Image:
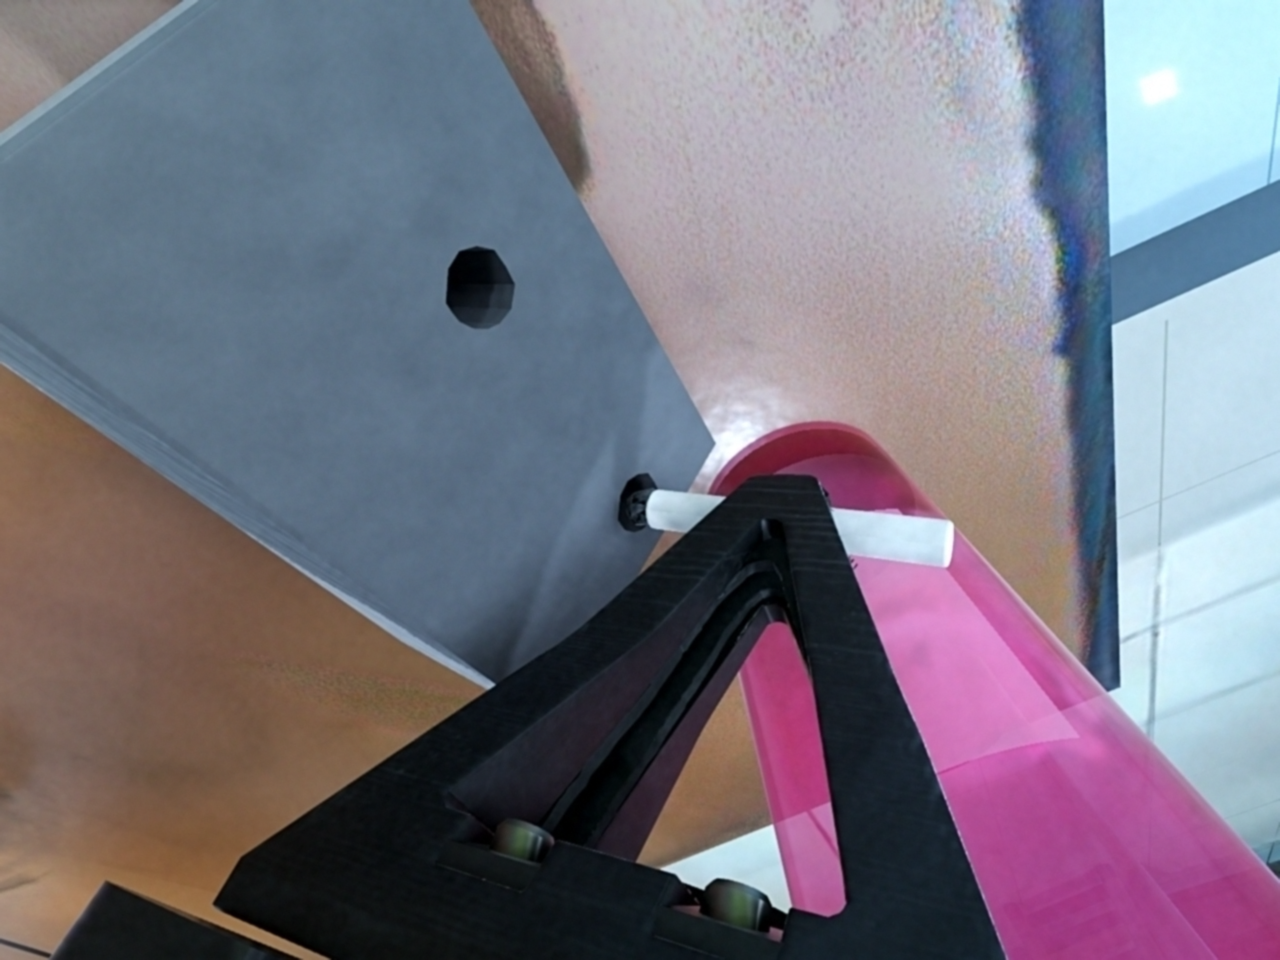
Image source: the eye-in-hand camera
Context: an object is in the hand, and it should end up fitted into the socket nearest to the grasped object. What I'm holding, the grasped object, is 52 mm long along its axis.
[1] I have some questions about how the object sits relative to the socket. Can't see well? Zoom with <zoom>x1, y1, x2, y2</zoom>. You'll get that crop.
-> <zoom>550, 400, 750, 600</zoom>
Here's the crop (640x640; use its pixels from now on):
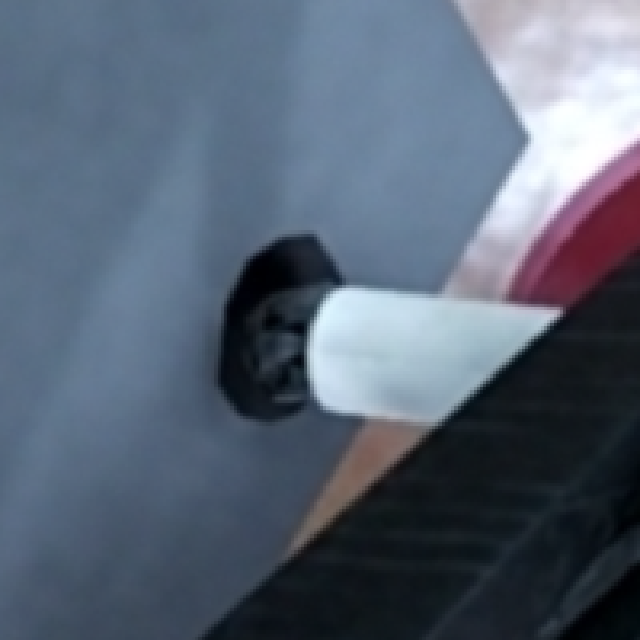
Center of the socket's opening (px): (285, 333)
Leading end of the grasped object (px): (247, 334)
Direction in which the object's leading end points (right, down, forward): [-0.88, -0.09, 0.47]
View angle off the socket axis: 51.5°
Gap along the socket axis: 1.5 mm
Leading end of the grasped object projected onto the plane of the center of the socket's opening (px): (226, 329)
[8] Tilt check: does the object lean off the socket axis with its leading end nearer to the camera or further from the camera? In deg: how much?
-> 10.4° nearer
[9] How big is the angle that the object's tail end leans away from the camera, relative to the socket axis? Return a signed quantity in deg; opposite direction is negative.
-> +10.4
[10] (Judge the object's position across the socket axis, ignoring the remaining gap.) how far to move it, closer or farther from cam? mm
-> farther, 5.1 mm
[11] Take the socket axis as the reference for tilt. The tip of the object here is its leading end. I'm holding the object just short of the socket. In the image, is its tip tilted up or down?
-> Down
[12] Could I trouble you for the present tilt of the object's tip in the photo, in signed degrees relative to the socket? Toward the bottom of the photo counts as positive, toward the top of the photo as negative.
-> +6.6°
